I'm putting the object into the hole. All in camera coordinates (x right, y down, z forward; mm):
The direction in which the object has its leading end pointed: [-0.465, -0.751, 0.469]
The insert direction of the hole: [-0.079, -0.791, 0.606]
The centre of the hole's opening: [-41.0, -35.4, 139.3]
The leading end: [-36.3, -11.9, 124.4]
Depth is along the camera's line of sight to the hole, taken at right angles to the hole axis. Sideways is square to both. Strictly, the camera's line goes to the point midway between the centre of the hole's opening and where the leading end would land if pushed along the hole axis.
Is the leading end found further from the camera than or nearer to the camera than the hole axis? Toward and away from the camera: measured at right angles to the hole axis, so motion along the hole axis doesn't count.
further

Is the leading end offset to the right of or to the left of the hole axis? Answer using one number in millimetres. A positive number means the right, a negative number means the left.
3.1

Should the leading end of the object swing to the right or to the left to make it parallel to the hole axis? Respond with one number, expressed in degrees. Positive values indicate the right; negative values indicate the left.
24
